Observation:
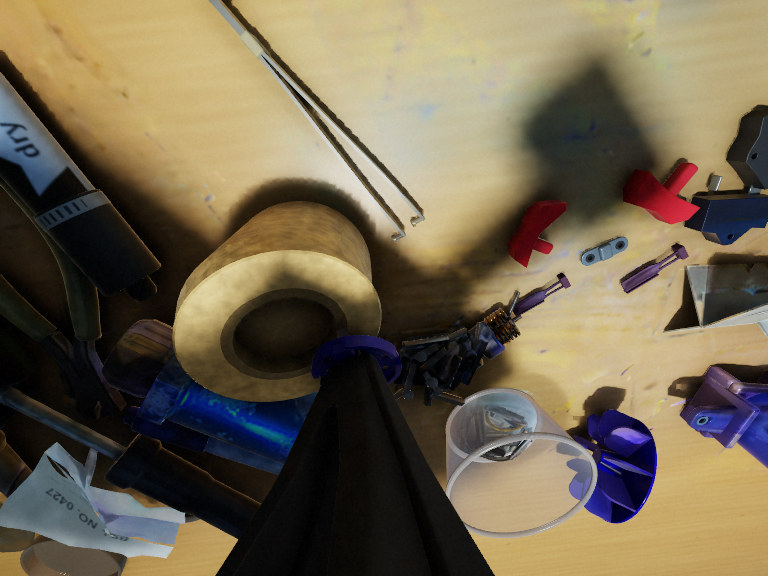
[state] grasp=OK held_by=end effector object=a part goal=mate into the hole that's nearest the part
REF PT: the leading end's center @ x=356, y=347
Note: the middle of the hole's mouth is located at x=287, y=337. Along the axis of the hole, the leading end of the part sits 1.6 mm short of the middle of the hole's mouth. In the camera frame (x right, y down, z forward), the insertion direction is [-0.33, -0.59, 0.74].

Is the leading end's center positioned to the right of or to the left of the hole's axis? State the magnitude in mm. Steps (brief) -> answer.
Leading end at x=356, y=347, hole at x=287, y=337
Gap along the axis ≈ 1.6 mm
Pushed straight in, it lands at x=354, y=343
Its miss has a component of 62.8 px to the right
Scale that way ≈ 3.32 px/mm
Offset = 62.8 / 3.32 = 18.9 mm
=> 18.9 mm right
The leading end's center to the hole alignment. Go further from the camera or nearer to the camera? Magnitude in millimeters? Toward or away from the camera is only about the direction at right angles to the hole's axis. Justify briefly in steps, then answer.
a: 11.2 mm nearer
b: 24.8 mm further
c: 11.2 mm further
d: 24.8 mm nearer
Leading end at x=356, y=347, hole at x=287, y=337
Gap along the axis ≈ 1.6 mm
Pushed straight in, it lands at x=354, y=343
Its miss has a component of 25.5 px further from the camera
Scale that way ≈ 2.27 px/mm
Offset = 25.5 / 2.27 = 11.2 mm
=> a
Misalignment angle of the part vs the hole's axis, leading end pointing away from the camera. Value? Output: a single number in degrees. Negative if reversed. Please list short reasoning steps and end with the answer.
Leading end at x=356, y=347
10 mm back along its center line: x=357, y=375
If it were straight, that would be at x=365, y=371
The difference has a component of 2.5 px further from the camera
At about 2.08 px/mm, that's 2.5 / 2.08 = 1.2 mm
Its tail end leans asin(1.2 / 10) = 7° that way, so its leading end points nearer to the camera
=> -7
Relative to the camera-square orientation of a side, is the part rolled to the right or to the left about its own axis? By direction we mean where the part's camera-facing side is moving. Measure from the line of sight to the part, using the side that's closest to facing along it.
Left
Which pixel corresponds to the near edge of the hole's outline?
x=273, y=300
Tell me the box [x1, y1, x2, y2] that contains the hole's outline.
[232, 297, 337, 372]
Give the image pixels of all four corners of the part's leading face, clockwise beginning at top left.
x=336, y=330, x=347, y=327, x=373, y=362, x=364, y=365
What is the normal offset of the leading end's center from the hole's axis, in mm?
22.0
